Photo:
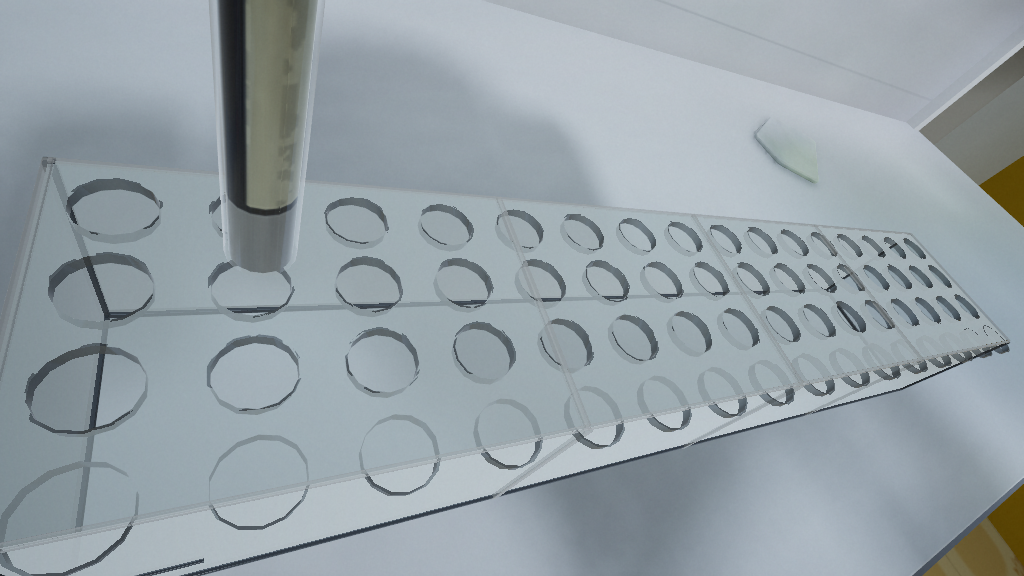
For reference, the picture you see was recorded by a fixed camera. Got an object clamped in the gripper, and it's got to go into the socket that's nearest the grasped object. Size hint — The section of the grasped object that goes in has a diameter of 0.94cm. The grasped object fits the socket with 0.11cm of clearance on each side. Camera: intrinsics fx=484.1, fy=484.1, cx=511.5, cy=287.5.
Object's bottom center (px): (261, 250)
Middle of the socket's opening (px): (252, 285)
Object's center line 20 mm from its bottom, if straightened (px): (264, 142)
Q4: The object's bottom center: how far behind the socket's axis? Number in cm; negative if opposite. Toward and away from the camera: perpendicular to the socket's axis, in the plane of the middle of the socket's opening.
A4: -0.12
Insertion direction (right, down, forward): [-0.39, 0.57, 0.72]
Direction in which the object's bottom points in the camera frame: [-0.39, 0.58, 0.72]
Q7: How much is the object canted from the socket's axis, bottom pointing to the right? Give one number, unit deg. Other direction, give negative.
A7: 0
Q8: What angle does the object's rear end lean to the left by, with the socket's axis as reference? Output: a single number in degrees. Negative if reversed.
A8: 0
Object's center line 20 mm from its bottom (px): (264, 141)
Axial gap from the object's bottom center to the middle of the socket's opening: 1.06 cm
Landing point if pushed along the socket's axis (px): (260, 291)
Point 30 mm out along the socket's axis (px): (252, 137)
